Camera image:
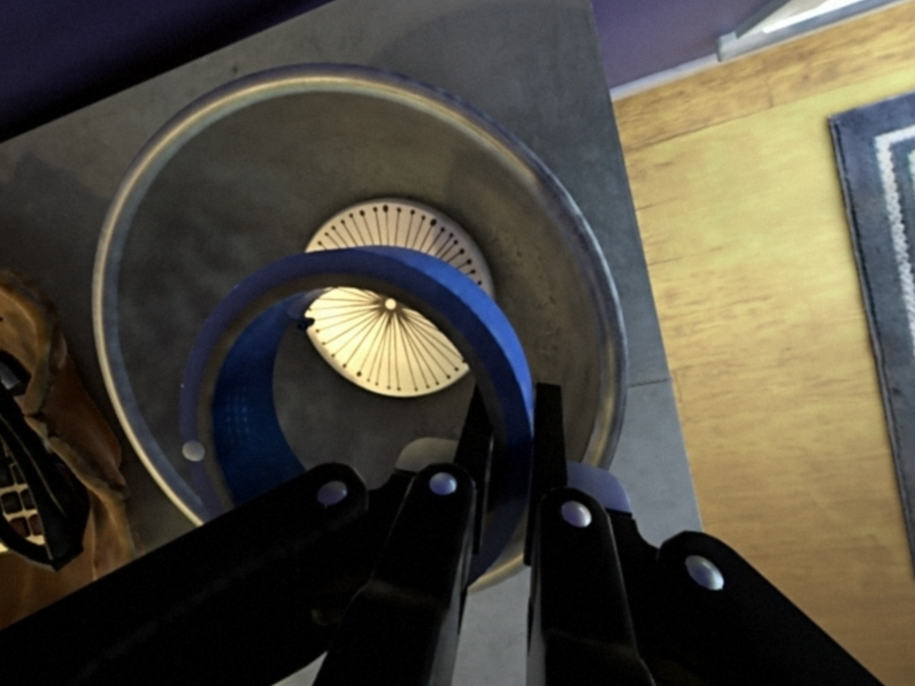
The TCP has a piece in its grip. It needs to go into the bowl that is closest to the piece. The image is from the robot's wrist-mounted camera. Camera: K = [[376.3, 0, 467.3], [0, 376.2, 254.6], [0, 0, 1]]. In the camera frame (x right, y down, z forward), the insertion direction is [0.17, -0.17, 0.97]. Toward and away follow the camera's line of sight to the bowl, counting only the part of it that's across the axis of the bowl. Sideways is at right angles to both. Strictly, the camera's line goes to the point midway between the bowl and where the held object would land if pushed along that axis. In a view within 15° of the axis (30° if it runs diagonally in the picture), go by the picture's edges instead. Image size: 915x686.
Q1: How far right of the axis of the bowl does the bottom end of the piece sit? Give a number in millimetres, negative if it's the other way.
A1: 18.9
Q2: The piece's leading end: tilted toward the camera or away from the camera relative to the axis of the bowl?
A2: Away
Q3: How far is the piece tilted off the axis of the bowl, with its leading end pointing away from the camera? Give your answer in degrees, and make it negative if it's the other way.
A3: 5.4
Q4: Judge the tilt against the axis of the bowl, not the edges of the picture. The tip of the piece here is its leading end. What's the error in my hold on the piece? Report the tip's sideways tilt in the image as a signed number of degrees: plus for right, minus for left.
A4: 4.4°
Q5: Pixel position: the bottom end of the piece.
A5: (381, 394)
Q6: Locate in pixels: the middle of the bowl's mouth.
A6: (326, 369)
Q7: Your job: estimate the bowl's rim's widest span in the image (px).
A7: 547 px
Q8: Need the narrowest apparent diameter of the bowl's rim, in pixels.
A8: 469 px
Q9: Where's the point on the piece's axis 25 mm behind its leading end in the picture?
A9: (341, 436)
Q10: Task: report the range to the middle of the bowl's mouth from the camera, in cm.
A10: 14.5 cm
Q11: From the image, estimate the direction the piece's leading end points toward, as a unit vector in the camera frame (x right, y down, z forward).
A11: [0.17, -0.05, 0.98]
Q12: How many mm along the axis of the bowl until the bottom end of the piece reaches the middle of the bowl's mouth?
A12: 9.1 mm
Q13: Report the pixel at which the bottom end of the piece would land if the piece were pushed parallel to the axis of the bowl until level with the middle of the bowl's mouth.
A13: (392, 380)
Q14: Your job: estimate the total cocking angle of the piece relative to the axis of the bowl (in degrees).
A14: 7.0°
